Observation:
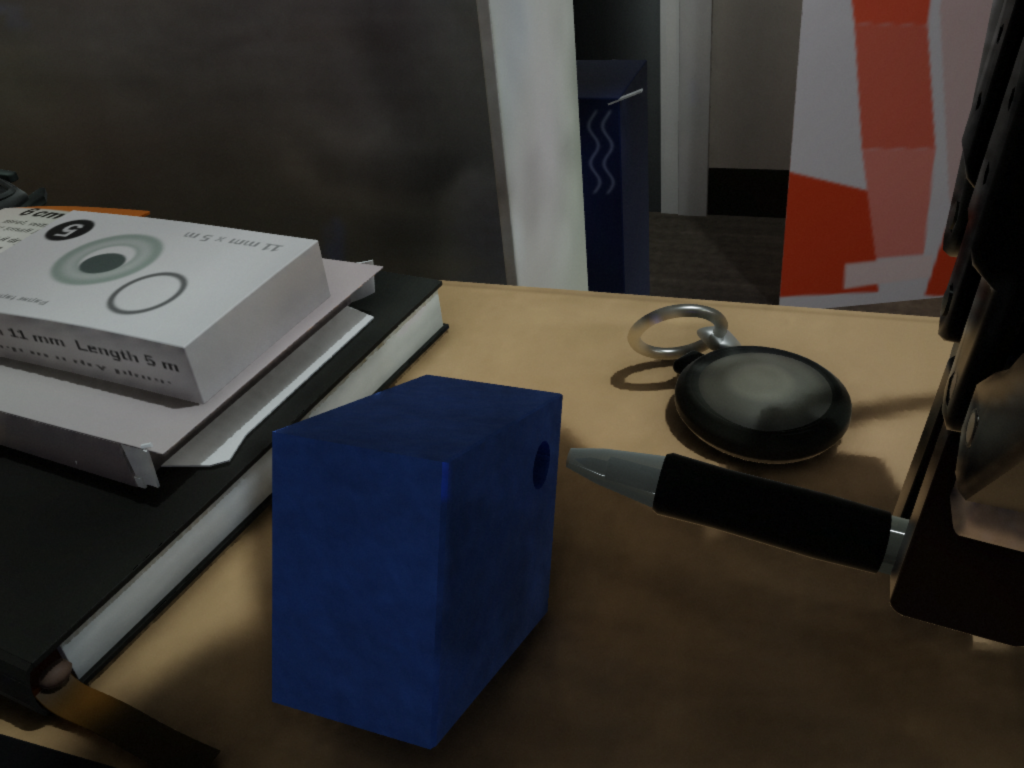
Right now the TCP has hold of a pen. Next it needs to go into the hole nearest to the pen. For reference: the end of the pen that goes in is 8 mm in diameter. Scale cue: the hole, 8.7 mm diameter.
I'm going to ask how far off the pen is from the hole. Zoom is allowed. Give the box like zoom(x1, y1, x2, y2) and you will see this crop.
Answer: zoom(450, 290, 730, 570)
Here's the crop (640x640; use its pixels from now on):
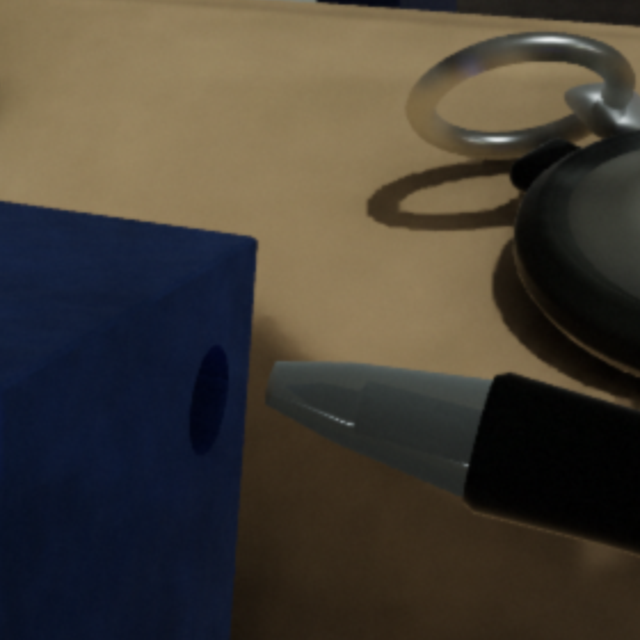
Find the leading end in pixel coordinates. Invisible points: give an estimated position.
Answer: (271, 382)
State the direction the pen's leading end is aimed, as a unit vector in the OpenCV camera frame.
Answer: [-0.94, -0.24, 0.24]
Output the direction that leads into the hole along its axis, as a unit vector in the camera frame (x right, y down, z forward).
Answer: [-0.93, -0.13, 0.35]
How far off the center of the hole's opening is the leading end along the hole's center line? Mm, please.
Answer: 2.5 mm
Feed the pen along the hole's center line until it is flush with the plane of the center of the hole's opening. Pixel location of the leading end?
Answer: (242, 377)
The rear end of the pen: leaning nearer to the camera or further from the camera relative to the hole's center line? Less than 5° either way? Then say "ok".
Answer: further
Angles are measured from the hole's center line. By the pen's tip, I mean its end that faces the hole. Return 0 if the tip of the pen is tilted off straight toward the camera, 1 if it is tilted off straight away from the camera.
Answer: 0
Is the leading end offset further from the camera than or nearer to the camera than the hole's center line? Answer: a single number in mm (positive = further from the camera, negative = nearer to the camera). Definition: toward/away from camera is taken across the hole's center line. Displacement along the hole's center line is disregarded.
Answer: 7.5
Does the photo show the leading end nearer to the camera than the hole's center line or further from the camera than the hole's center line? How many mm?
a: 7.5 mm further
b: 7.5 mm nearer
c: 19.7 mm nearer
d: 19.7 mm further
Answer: a
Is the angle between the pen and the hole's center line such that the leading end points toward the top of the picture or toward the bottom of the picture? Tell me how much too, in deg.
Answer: up, 5°
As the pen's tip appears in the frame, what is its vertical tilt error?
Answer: Tip tilted up
